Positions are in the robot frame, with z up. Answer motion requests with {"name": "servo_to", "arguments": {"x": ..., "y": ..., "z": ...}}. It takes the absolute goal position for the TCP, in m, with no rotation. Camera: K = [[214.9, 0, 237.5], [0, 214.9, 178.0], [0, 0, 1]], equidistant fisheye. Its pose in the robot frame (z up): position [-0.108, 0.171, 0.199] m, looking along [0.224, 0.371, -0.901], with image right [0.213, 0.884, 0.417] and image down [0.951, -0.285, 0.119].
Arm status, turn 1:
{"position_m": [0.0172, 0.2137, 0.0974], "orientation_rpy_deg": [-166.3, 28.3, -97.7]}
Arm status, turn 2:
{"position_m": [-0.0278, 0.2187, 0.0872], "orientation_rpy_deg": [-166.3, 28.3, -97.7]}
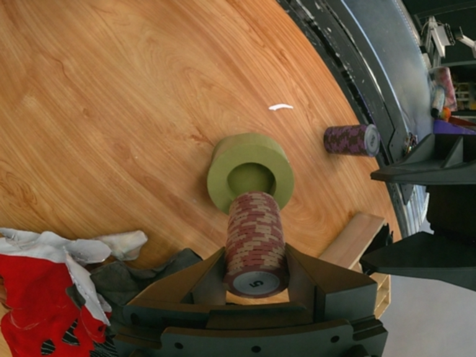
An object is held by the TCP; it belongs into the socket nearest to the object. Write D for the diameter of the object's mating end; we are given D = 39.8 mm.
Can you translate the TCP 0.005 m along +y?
{"name": "servo_to", "arguments": {"x": -0.0278, "y": 0.2237, "z": 0.0872}}
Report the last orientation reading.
[-166.3, 28.3, -97.7]
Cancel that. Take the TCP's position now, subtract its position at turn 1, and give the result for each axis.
[-0.0450, 0.0050, -0.0102]
